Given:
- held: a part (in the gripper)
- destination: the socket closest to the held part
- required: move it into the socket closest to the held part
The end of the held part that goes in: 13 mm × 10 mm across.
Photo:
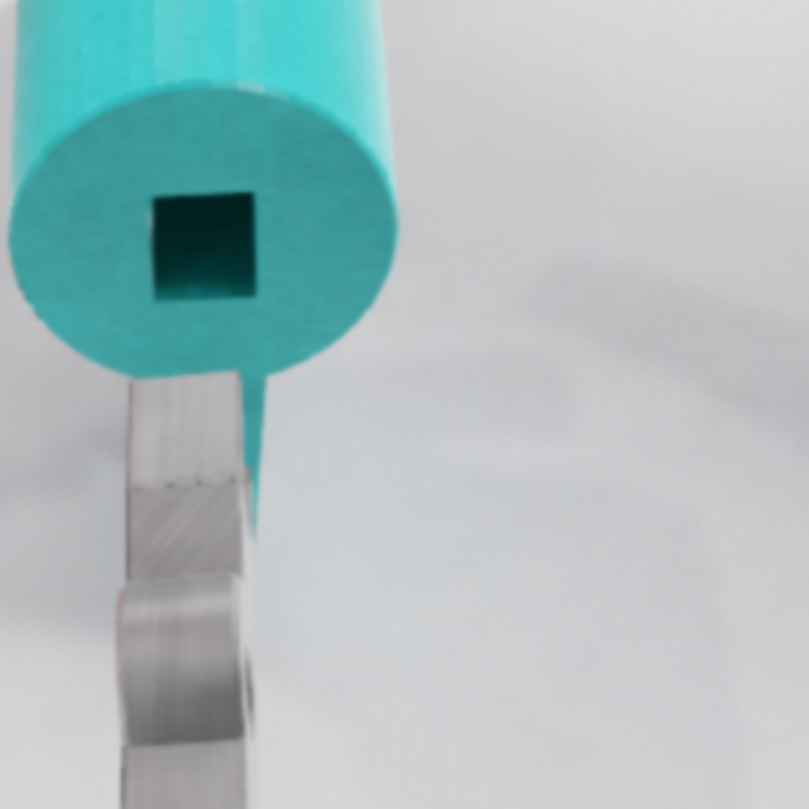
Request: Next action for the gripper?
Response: Swing the part's tail end 6° further from the camera, pivoting on its leading end. Roll it 4° clockwise, as seen from its tail end. Move the part 1 mm to the right and 9 mm further from the camera. Then push it straight in.
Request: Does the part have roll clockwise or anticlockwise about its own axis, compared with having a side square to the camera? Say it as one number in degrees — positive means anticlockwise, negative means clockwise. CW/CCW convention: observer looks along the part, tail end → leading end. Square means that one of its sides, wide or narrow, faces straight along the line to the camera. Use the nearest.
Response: 7
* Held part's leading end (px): x=192, y=428
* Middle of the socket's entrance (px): x=203, y=248
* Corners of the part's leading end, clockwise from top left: x=129, y=378, x=239, y=368, x=251, y=476, x=147, y=485
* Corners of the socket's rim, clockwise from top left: x=146, y=197, x=256, y=191, x=257, y=297, x=153, y=302
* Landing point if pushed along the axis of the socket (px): x=187, y=183
